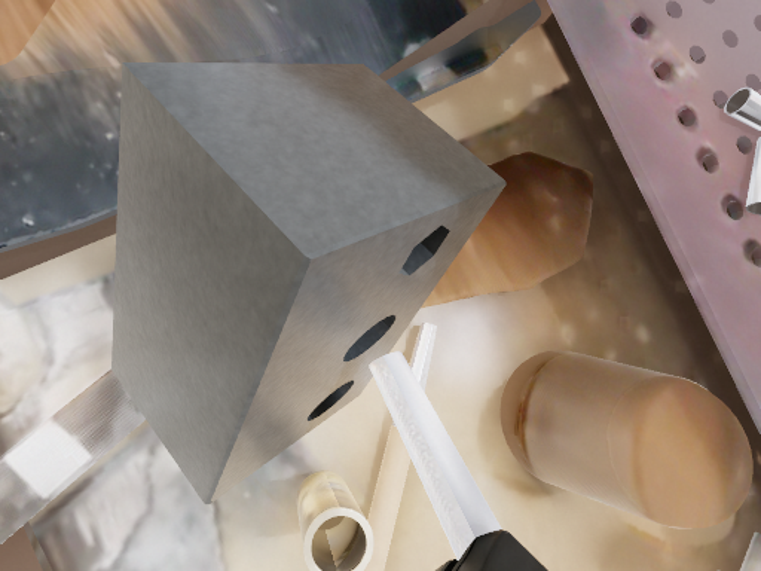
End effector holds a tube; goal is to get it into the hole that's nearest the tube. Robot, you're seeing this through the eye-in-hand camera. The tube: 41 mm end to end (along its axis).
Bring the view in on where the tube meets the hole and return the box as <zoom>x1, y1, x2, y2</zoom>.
<zoom>280, 220, 580, 520</zoom>
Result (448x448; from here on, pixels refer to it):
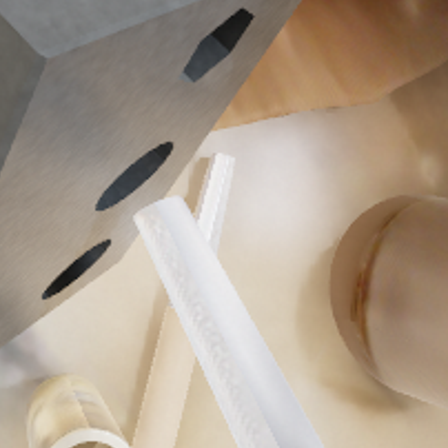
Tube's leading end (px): x=157, y=206
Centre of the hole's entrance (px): x=135, y=176
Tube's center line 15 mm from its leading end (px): x=221, y=331
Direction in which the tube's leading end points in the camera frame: [-0.43, -0.79, 0.44]
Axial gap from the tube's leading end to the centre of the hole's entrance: 4.8 mm
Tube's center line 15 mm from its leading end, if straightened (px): x=253, y=309
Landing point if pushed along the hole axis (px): x=129, y=176

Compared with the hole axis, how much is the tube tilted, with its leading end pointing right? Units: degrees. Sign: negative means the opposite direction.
15

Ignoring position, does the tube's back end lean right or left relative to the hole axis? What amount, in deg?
15 deg left

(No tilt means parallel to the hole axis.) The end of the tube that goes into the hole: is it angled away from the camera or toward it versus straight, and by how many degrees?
Away from the camera, 8°

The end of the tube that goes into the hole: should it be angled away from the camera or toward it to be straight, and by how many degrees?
Toward the camera, 8°
